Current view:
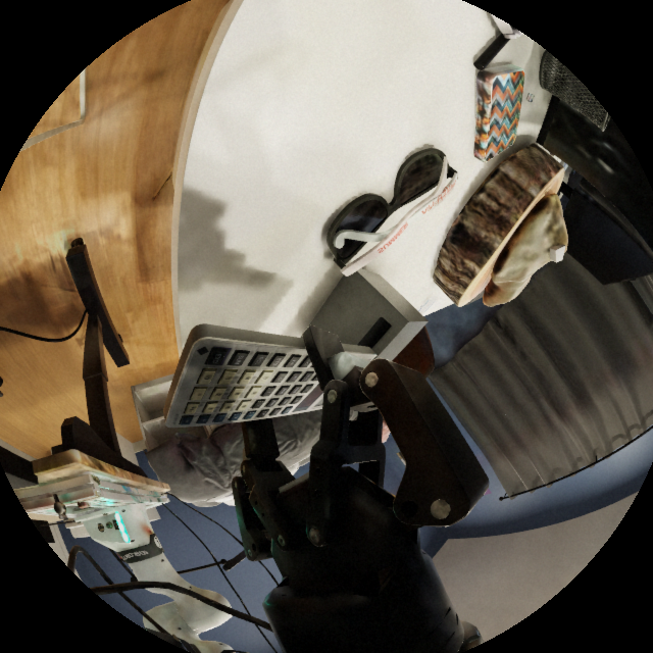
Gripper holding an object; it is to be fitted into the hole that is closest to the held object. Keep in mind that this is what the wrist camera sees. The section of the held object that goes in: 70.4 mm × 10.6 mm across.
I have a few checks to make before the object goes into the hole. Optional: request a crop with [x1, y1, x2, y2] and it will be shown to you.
[80, 70, 470, 460]
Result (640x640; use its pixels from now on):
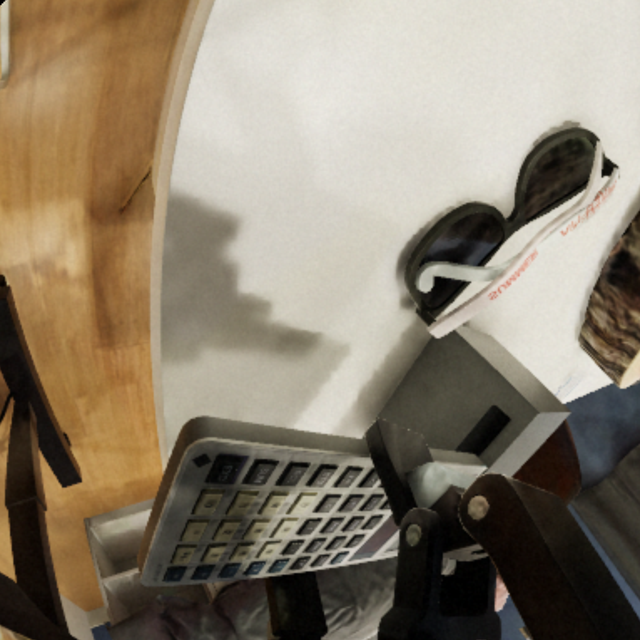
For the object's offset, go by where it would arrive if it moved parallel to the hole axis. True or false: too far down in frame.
True
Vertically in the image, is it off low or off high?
Low
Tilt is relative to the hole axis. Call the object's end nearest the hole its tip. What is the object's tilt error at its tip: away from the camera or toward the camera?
The tip is off by 3° away from the camera.
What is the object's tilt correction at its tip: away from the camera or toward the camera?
The tip needs 3° toward the camera.
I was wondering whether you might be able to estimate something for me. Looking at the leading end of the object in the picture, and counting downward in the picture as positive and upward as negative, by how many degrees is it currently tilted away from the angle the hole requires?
+8°
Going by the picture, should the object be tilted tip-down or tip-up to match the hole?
tip-up
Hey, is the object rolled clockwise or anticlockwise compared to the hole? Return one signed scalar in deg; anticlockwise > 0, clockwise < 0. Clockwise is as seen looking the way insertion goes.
1
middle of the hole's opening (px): (461, 458)
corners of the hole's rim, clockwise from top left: (494, 402), (511, 419), (432, 508), (419, 491)
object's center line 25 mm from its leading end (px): (403, 510)
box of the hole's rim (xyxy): [419, 402, 511, 508]
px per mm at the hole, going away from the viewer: 1.5
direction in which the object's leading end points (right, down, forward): [0.62, 0.13, 0.77]
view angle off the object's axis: 34 deg
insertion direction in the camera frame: [0.63, -0.03, 0.78]
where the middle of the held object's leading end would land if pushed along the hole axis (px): (465, 497)
